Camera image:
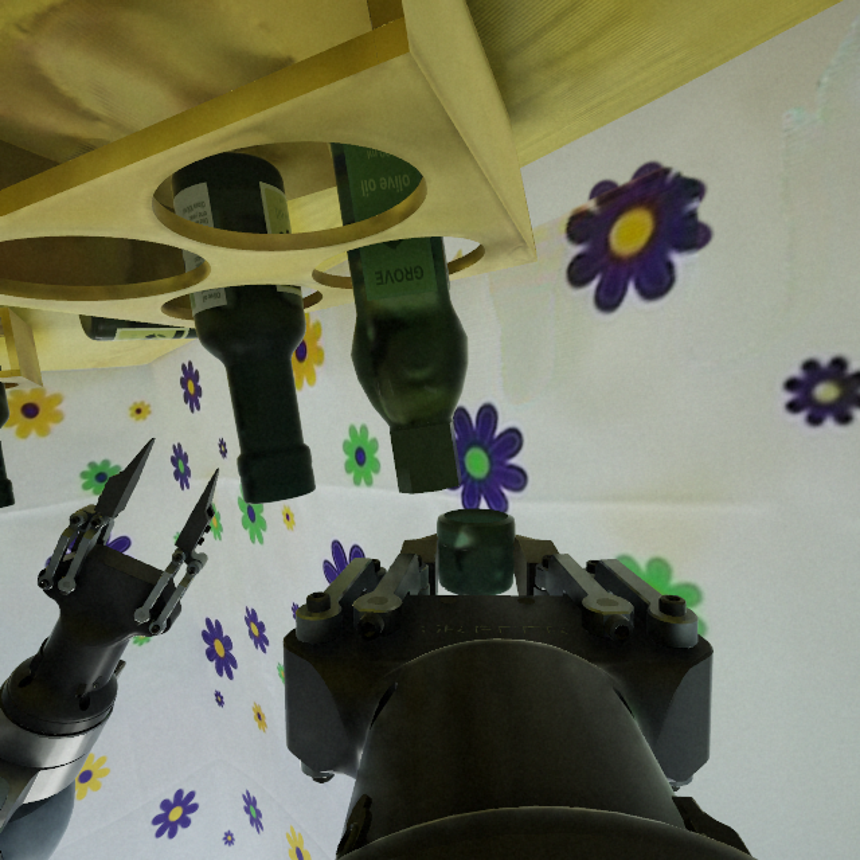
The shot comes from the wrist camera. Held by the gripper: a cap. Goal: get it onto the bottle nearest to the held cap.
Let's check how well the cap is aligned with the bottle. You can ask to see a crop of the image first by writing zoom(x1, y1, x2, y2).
zoom(380, 430, 620, 670)
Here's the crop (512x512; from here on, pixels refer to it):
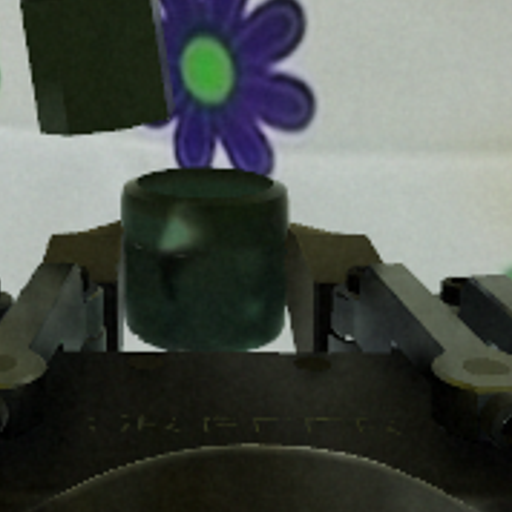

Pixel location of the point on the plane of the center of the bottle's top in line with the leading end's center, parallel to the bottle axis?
(193, 109)

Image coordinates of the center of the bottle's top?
(108, 120)

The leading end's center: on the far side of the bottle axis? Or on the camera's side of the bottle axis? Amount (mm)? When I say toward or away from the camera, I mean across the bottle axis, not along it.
Can't tell exactly from this view: somewhere between 9.0 mm to the camera's side and 6.0 mm to the far side. I'd look again from closer, or from another side.

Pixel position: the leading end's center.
(204, 181)

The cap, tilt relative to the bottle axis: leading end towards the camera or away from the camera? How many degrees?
towards, 1 deg

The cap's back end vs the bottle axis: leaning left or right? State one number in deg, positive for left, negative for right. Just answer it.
+8

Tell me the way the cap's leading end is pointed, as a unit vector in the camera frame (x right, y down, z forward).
[-0.01, -1.00, -0.07]
